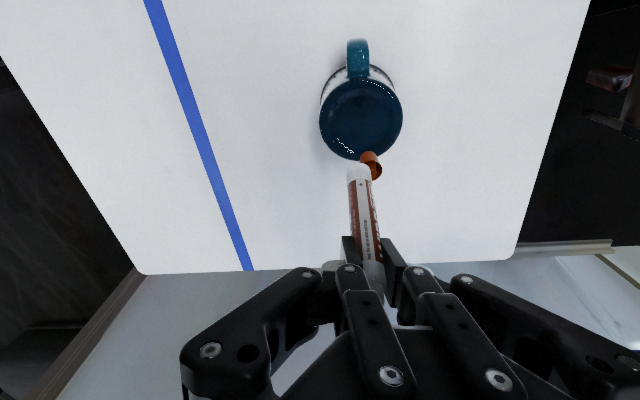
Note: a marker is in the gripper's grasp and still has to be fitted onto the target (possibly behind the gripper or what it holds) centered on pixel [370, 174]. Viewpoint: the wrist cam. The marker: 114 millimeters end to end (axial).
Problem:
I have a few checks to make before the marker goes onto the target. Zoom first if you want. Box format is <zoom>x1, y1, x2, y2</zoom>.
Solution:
<zoom>300, 110, 400, 210</zoom>
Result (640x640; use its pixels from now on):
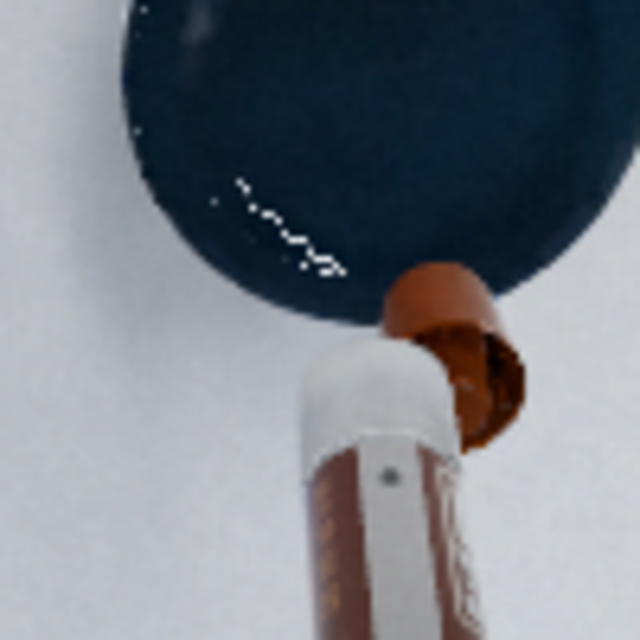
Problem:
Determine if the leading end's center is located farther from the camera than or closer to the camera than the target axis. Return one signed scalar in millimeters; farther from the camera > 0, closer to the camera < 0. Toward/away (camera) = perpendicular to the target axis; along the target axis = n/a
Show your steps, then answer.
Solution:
Leading end at (372, 398), target at (453, 410)
Gap along the axis ≈ 9.9 mm
Pushed straight on, it lands at (368, 360)
Its miss has a component of 61.9 px closer to the camera
Scale that way ≈ 7.44 px/mm
Offset = 61.9 / 7.44 = 8.3 mm
So: -8.3
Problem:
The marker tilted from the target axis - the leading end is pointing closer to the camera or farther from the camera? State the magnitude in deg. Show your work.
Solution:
Leading end at (372, 398)
30 mm back along its center line: (392, 584)
If it were straight, that would be at (383, 532)
The difference has a component of 56.7 px farther from the camera
At about 8.29 px/mm, that's 56.7 / 8.29 = 6.8 mm
Its back end leans asin(6.8 / 30) = 13° that way, so its leading end points closer to the camera
So: 13° closer
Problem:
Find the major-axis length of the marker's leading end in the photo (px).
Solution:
156
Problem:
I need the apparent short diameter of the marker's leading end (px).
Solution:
118
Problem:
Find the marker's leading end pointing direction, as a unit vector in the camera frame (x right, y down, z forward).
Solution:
[0.02, -0.71, 0.70]
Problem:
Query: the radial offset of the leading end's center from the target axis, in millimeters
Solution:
12.4
